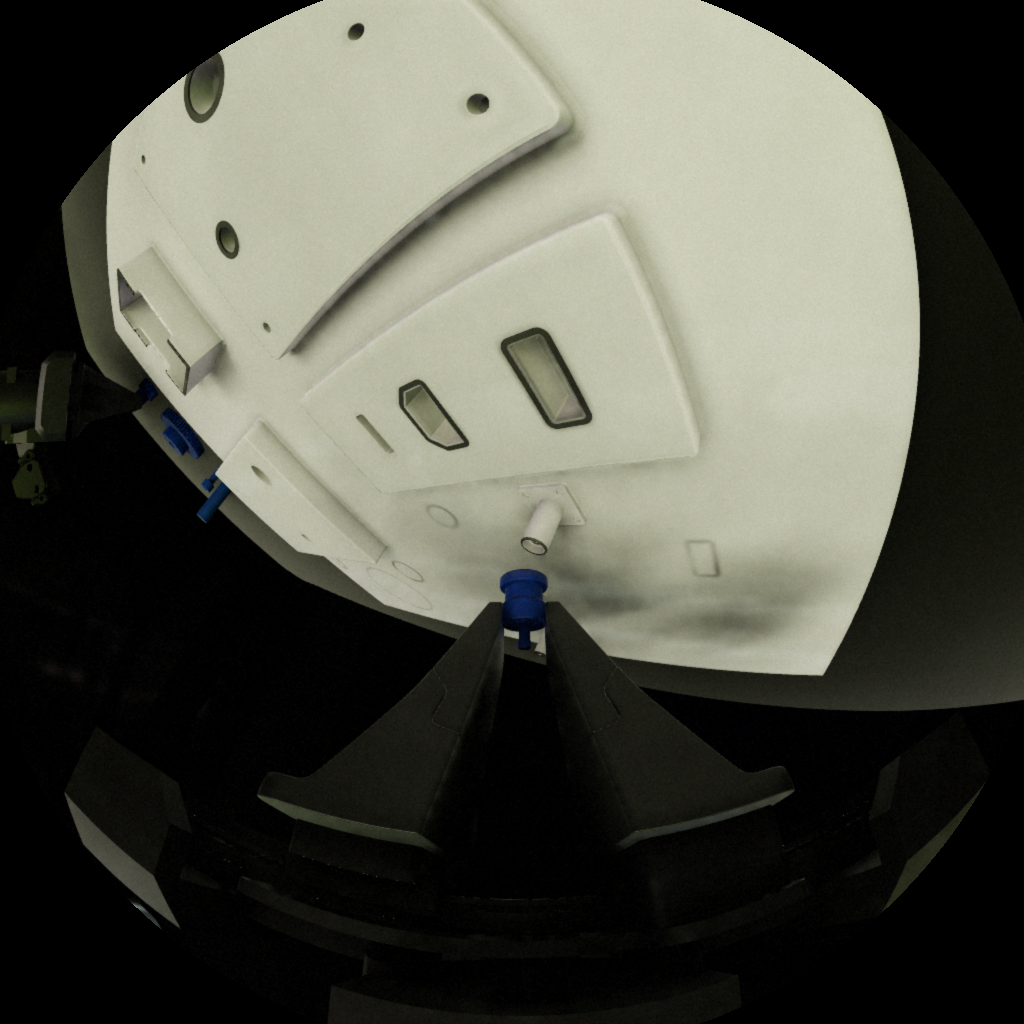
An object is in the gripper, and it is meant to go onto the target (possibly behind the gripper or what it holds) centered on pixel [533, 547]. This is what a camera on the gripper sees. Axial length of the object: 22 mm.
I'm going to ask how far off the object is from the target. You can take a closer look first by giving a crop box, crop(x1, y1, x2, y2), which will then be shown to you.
crop(440, 480, 630, 670)
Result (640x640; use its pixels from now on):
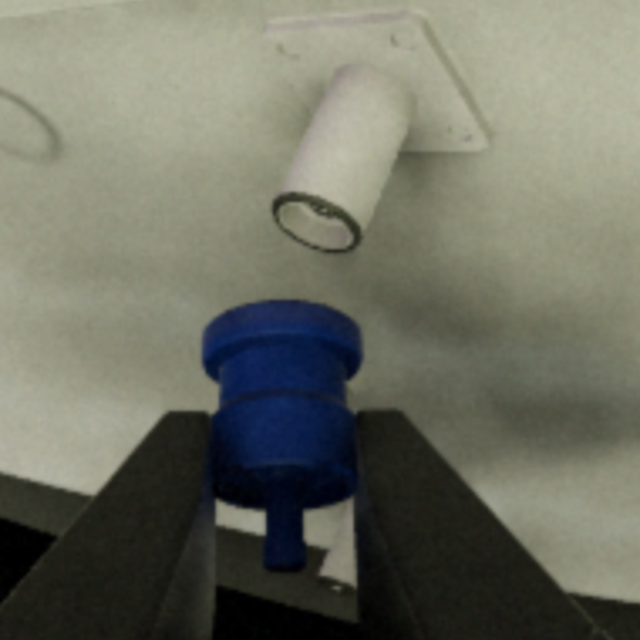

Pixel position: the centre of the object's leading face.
[281, 334]

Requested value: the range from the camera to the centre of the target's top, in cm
10.9 cm

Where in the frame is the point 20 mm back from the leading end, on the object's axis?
[284, 548]

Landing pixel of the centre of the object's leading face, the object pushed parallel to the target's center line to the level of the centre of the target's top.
[309, 271]

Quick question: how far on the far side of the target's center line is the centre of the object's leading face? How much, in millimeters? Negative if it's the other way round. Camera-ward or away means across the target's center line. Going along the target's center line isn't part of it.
8

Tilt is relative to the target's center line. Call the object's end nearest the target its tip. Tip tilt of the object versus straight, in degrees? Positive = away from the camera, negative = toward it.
+5°

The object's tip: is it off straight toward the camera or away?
Away, by 5°.

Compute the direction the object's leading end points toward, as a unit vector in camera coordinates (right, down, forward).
[0.00, -0.81, 0.59]

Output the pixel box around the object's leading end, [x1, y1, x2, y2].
[201, 297, 362, 367]

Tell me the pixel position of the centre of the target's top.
[314, 226]

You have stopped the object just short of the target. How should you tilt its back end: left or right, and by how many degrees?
Left, 22°

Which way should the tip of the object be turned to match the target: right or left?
Right
